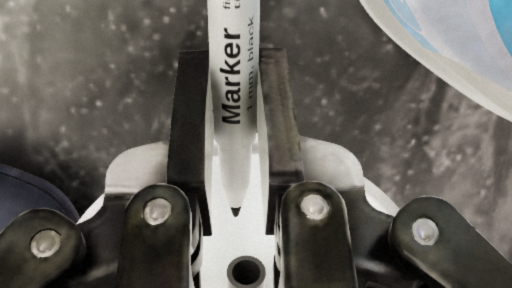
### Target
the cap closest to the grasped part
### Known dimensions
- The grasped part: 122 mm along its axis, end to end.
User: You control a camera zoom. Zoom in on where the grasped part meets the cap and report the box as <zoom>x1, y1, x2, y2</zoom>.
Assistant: <zoom>160, 118, 330, 288</zoom>
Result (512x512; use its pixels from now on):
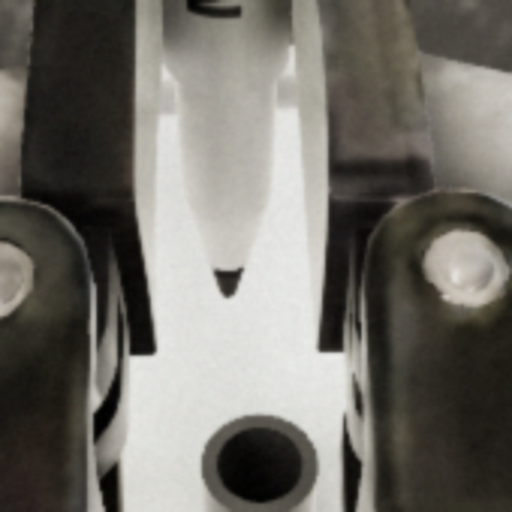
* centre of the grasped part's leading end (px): (228, 294)
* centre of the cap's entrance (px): (259, 464)
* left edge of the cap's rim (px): (216, 464)
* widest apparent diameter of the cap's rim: 86 px
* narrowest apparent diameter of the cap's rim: 75 px
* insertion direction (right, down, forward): [-0.03, 0.69, 0.72]
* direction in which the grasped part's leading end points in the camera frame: [-0.02, 0.68, 0.74]
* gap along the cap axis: 28 mm
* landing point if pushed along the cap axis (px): (227, 448)
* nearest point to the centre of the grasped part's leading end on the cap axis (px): (264, 311)
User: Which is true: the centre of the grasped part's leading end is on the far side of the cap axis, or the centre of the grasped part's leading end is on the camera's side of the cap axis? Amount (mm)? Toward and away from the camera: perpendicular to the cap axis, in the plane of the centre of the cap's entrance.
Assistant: far side, 2 mm
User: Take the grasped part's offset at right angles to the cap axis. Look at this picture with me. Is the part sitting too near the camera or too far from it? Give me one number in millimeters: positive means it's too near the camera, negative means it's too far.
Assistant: -2 mm
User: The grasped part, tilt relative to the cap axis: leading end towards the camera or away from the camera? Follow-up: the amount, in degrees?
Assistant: away, 1°
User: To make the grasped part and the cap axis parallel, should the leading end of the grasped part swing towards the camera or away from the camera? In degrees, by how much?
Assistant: towards, 1°
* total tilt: 1°
